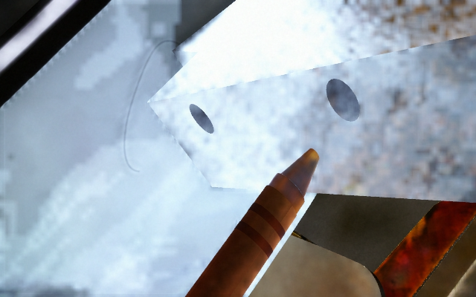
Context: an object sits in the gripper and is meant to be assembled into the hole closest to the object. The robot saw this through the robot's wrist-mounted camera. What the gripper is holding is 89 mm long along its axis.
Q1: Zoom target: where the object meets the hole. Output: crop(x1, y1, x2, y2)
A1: crop(120, 27, 390, 297)
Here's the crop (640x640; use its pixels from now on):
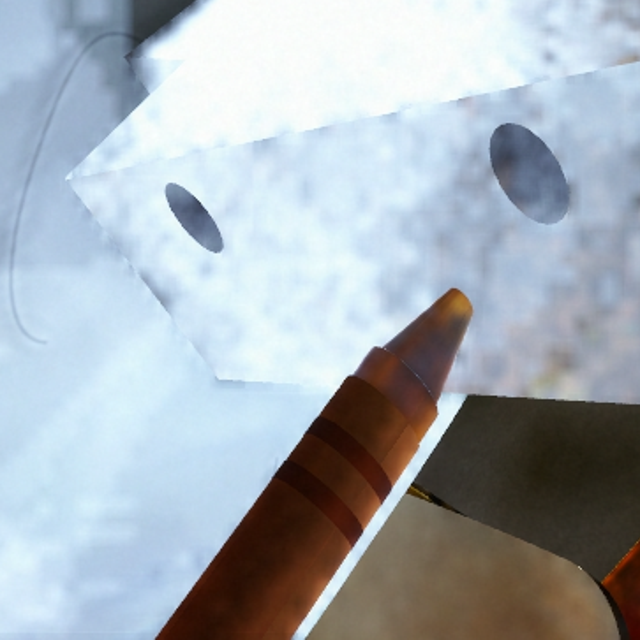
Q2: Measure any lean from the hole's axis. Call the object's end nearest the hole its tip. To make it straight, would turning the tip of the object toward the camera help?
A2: No
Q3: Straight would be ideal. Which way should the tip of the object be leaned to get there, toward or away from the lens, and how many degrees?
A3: Away from the lens, 11°
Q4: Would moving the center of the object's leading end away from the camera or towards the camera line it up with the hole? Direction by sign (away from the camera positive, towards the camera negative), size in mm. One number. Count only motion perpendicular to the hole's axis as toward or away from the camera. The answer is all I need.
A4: -0.1
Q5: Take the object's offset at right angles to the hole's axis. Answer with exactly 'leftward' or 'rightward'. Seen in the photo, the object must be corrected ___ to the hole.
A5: leftward
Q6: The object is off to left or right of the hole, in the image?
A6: Right
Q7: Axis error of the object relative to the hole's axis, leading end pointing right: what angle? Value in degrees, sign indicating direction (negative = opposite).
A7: 4
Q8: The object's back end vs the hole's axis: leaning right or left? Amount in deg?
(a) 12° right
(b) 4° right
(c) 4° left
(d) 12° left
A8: c
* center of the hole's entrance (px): [529, 175]
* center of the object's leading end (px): [463, 299]
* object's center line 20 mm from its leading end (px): [351, 459]
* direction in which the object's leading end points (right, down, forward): [0.58, -0.73, 0.36]
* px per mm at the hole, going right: 9.1
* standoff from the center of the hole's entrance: 19.7 mm
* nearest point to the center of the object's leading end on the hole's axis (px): [458, 296]
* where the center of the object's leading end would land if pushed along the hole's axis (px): [533, 178]
